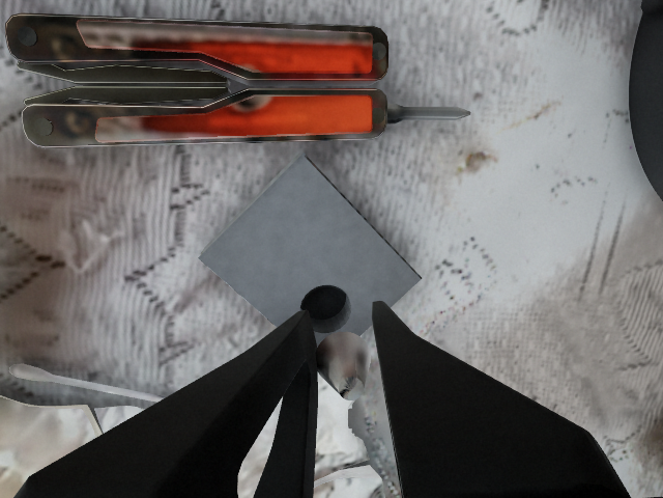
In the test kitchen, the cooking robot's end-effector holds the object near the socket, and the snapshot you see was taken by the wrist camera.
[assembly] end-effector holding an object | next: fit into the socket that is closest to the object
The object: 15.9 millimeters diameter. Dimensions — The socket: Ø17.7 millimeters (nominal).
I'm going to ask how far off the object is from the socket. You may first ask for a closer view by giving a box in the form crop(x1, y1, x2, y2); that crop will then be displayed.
crop(230, 260, 420, 450)
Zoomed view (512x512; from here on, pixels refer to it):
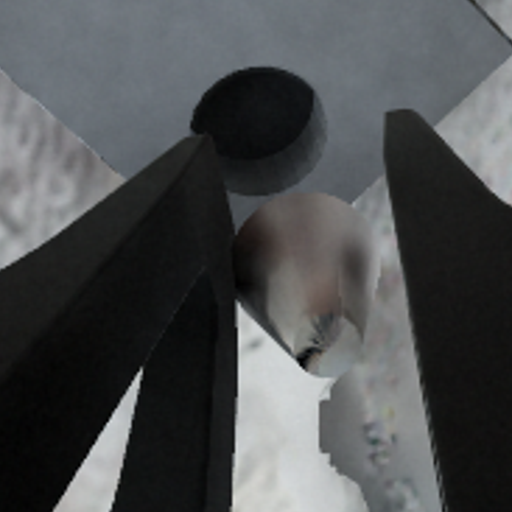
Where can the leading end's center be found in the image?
[304, 264]
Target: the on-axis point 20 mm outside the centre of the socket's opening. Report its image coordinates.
[280, 203]
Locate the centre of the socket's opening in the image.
[259, 132]
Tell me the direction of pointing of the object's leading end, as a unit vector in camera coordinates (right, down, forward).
[-0.10, -0.15, 0.98]
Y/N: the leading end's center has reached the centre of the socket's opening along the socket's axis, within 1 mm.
No
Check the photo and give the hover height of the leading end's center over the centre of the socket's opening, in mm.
27.9 mm
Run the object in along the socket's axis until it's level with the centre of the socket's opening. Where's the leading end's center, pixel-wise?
[271, 155]
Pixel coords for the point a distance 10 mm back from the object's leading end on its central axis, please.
[317, 306]
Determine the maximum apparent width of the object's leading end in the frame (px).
153 px
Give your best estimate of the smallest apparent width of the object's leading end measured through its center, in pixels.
143 px
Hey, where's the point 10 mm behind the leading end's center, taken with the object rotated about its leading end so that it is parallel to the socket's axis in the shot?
[320, 316]
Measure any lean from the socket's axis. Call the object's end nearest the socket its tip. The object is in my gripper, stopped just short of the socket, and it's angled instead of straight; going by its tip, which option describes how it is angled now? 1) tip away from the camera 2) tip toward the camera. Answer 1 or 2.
1
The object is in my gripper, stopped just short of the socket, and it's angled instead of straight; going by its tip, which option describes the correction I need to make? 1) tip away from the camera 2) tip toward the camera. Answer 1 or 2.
2
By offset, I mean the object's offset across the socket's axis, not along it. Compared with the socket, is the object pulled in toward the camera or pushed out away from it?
Pushed out
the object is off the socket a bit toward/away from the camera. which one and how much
away, 3.5 mm
